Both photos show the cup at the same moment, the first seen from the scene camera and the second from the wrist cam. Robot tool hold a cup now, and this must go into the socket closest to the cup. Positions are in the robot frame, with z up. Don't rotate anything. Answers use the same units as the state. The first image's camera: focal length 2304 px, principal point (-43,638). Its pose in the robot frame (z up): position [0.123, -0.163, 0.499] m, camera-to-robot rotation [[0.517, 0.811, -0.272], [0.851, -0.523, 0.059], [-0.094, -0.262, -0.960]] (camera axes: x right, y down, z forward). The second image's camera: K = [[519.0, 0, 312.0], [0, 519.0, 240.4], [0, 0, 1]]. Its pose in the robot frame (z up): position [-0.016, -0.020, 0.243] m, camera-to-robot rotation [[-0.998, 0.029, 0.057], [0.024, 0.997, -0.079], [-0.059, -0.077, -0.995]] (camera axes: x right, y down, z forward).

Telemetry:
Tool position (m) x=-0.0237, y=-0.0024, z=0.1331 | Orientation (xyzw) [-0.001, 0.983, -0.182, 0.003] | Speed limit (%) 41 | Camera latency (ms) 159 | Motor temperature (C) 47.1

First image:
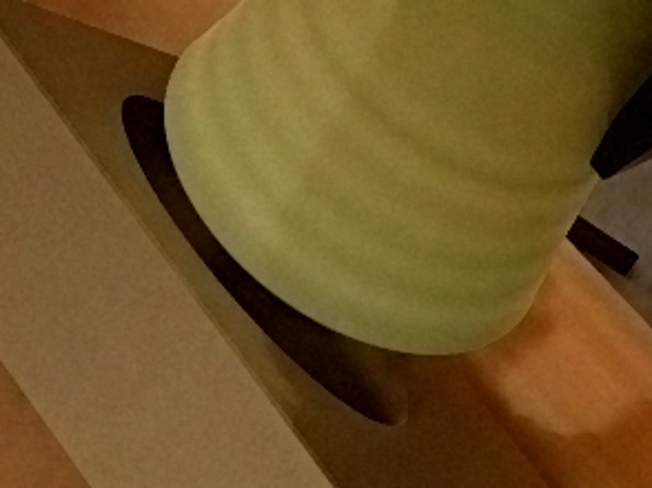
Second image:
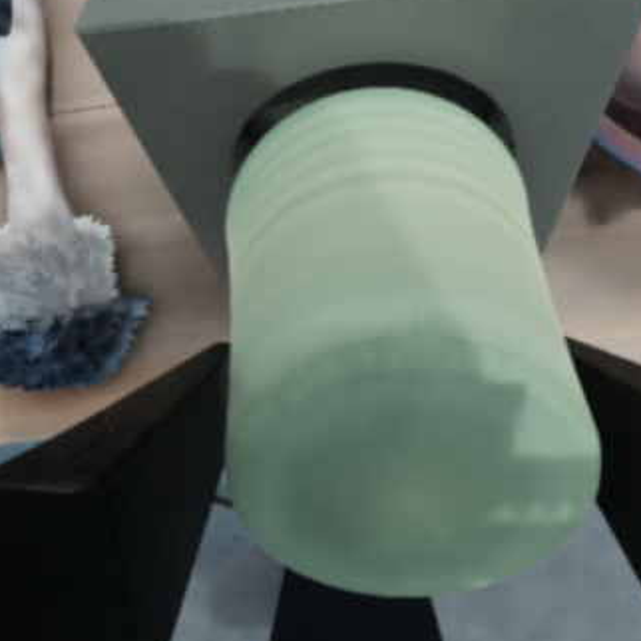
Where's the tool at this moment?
x=-0.0237, y=-0.0024, z=0.1331
